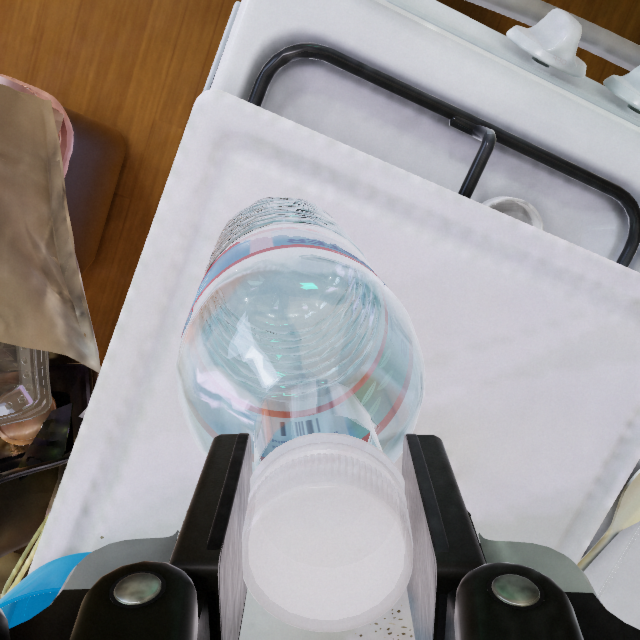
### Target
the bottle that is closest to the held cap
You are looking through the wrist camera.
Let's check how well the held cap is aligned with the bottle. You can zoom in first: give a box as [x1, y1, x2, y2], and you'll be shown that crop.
[220, 380, 470, 630]
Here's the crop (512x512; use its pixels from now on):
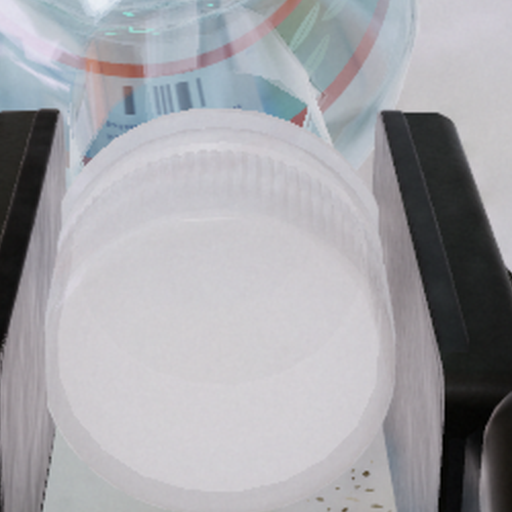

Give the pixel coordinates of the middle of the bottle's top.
(206, 193)

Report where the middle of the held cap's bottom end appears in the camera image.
(219, 261)

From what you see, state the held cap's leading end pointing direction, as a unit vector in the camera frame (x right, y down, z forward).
[0.02, -0.27, 0.96]

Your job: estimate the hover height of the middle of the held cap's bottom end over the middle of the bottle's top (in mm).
9 mm

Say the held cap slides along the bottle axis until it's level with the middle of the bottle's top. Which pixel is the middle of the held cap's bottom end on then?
(208, 208)

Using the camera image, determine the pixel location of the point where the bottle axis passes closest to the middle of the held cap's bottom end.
(217, 245)

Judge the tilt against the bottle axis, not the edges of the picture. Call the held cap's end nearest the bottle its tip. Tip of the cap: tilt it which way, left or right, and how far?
7° to the left

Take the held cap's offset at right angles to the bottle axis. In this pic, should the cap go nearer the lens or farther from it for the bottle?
Nearer

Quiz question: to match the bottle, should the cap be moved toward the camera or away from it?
Toward it

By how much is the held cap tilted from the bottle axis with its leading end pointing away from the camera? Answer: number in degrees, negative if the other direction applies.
2

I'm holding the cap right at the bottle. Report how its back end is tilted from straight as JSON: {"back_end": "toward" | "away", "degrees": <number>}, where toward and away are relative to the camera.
{"back_end": "toward", "degrees": 2}
